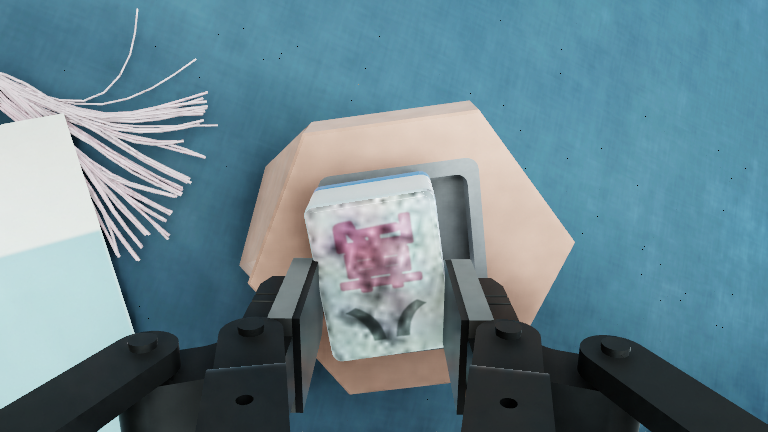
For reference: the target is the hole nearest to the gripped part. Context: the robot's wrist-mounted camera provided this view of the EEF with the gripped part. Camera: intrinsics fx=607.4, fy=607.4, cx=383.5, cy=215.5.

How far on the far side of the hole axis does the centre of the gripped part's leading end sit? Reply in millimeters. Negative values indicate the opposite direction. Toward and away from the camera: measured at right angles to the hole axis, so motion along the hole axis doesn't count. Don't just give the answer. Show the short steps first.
Leading end at [382, 251], hole at [409, 263]
Gap along the axis ≈ 2.0 mm
Pushed straight in, it lands at [382, 248]
Its miss has a component of 15.9 px nearer to the camera
Scale that way ≈ 3.23 px/mm
Offset = 15.9 / 3.23 = 4.9 mm
Final answer: -4.9

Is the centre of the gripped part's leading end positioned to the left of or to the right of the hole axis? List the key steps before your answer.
Leading end at [382, 251], hole at [409, 263]
Gap along the axis ≈ 2.0 mm
Pushed straight in, it lands at [382, 248]
Its miss has a component of 26.5 px to the left
Scale that way ≈ 3.46 px/mm
Offset = 26.5 / 3.46 = 7.7 mm
Final answer: Left

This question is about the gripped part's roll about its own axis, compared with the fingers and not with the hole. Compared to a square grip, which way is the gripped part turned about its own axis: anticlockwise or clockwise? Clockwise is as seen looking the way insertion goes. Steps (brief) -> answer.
Across its leading end, its midline runs from [326, 259] to [438, 242]
Square in the fingers, that would run from [325, 250] to [439, 251]
So it's rolled about 9° anticlockwise
Final answer: Anticlockwise

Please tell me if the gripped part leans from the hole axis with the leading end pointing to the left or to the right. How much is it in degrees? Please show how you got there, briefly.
Leading end at [382, 251]
20 mm back along its center line: [381, 278]
If it were straight, that would be at [381, 279]
The difference has a component of 0.1 px to the right
At about 3.94 px/mm, that's 0.1 / 3.94 = 0.0 mm
Its back end leans asin(0.0 / 20) = 0° that way
Final answer: 0°

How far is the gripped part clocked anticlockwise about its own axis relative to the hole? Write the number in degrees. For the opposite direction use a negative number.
1

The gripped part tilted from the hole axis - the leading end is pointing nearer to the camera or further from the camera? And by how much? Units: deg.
1° further

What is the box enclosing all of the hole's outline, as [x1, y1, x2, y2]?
[330, 173, 482, 345]

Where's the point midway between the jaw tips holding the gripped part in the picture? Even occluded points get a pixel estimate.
[381, 303]

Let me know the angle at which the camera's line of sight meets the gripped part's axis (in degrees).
20

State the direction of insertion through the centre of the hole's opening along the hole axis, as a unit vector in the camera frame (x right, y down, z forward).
[0.01, -0.30, 0.95]

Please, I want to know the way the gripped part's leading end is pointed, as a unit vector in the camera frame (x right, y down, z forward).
[0.01, -0.29, 0.96]

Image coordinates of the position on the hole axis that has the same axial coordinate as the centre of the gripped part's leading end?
[409, 266]

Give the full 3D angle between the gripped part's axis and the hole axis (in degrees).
1
